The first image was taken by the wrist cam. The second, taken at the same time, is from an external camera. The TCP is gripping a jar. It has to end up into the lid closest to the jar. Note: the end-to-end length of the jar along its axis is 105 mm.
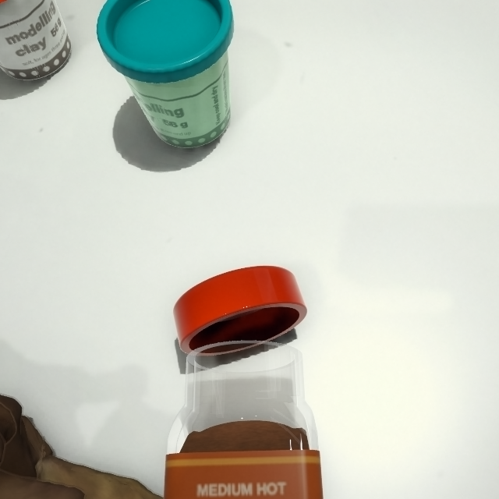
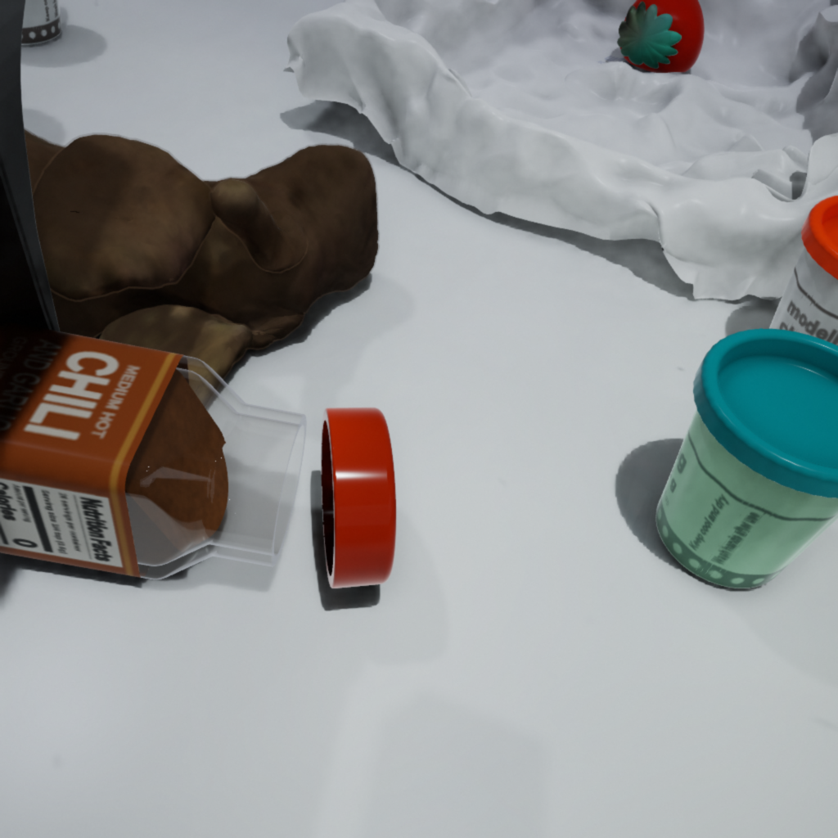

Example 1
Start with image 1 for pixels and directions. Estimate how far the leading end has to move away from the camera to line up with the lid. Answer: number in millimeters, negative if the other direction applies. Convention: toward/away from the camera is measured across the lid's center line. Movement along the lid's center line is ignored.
0
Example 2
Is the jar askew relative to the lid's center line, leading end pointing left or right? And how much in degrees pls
15° right
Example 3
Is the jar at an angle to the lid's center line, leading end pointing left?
No
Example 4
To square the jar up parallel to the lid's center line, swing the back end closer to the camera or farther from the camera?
Farther
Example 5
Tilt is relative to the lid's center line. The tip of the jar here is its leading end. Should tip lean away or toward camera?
toward
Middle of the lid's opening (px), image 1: (244, 330)
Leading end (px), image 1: (244, 357)
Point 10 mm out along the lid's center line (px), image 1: (252, 359)
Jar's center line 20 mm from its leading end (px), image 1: (245, 421)
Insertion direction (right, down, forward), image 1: [-0.27, -0.87, 0.42]
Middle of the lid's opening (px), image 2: (328, 497)
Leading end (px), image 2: (290, 490)
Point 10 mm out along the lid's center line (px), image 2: (286, 499)
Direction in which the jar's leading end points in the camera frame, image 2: [0.98, 0.18, 0.04]
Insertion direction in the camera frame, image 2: [0.98, -0.03, 0.18]
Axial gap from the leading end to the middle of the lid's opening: 9 mm
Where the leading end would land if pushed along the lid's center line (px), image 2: (327, 488)
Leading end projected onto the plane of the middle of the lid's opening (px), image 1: (237, 332)
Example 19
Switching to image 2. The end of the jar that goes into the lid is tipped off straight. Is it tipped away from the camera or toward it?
toward
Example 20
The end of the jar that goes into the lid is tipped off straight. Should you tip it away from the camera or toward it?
away
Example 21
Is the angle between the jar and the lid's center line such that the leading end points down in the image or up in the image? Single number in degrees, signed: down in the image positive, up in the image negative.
13
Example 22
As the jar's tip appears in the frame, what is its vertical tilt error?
Tip tilted down
